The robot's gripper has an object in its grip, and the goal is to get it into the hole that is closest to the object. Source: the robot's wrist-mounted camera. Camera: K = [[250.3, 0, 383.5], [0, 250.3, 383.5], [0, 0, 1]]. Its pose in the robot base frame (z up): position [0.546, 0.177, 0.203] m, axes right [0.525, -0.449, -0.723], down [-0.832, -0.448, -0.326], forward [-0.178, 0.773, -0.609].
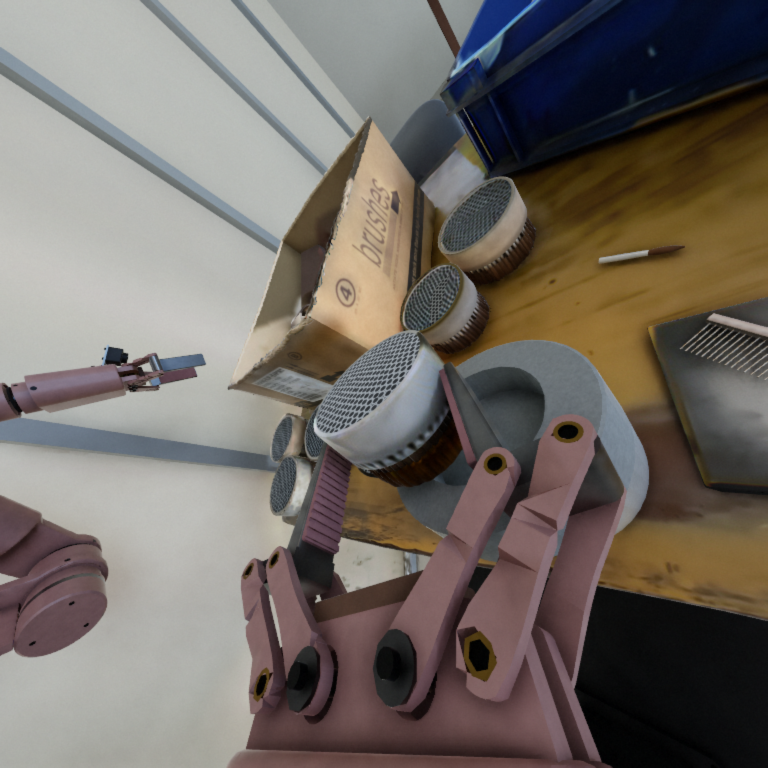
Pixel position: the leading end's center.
(420, 435)
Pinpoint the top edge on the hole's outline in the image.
(517, 367)
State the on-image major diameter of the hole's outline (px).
145 px
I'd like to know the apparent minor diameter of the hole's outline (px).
97 px
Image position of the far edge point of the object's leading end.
(400, 412)
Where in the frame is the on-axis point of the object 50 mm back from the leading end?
(371, 385)
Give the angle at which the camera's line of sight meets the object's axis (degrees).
52°
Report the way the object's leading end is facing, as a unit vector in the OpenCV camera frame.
[0.63, 0.67, 0.40]
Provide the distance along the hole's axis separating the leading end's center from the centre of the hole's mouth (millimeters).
4.8 mm
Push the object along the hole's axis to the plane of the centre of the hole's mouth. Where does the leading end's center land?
(424, 439)
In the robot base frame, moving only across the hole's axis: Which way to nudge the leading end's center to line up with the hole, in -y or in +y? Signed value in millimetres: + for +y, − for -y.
-19.4
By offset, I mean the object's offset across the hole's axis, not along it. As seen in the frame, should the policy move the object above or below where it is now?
Above
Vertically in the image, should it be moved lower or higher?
Higher
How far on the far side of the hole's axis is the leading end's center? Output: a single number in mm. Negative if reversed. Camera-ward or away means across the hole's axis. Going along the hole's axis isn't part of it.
21.1
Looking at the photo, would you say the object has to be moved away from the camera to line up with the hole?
No
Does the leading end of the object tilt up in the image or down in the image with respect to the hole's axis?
down
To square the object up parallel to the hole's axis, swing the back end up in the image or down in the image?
down
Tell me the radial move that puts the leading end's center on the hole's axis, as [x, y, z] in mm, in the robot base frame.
[29.8, -19.4, 0.5]
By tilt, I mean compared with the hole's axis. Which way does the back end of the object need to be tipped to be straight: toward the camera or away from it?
The back end needs to be tipped away from the camera.
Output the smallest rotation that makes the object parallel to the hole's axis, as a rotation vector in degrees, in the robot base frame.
[-4, -5, 3]
